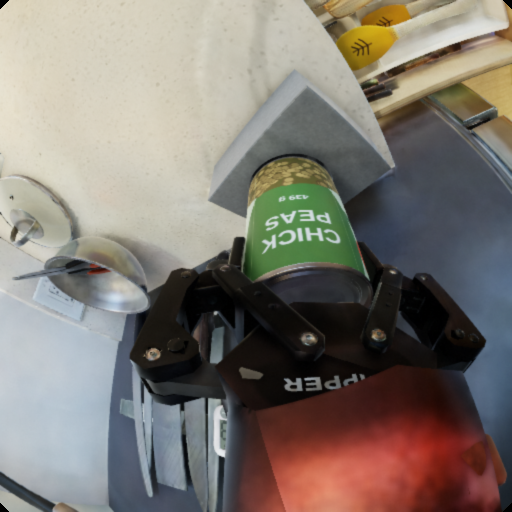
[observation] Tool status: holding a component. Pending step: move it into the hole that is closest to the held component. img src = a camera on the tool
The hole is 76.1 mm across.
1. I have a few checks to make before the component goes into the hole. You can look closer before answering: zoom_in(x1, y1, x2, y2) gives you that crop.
zoom_in(140, 110, 400, 370)
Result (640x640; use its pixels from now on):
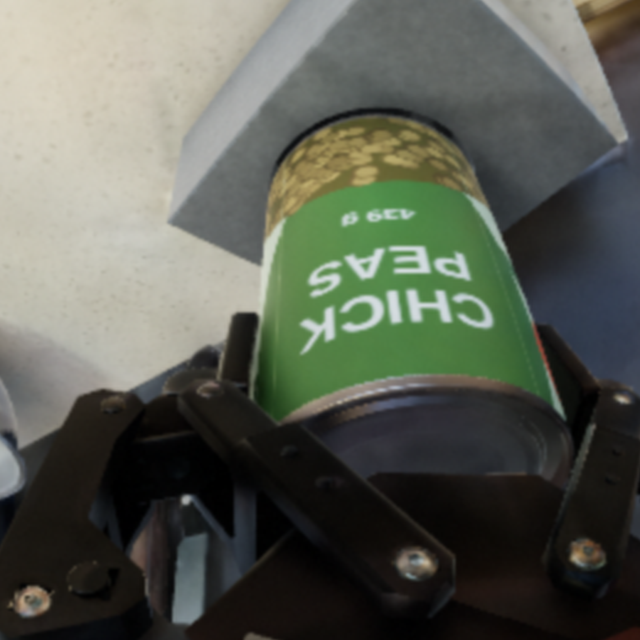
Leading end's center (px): (374, 209)
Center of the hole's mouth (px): (373, 196)
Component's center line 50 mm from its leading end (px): (389, 305)
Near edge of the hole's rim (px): (356, 109)
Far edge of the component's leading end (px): (387, 286)
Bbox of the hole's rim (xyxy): [267, 108, 475, 267]
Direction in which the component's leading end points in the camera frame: [0.02, -0.74, 0.67]
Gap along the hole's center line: 7.3 mm
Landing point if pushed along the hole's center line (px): (372, 196)
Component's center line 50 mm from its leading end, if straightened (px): (392, 319)

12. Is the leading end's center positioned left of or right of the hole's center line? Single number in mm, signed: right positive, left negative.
-0.4

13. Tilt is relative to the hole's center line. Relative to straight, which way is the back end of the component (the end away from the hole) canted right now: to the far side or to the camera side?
Camera side

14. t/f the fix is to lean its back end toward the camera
false

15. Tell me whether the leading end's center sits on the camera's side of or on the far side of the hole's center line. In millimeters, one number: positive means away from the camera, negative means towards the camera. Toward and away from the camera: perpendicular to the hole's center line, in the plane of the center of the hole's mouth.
-0.3
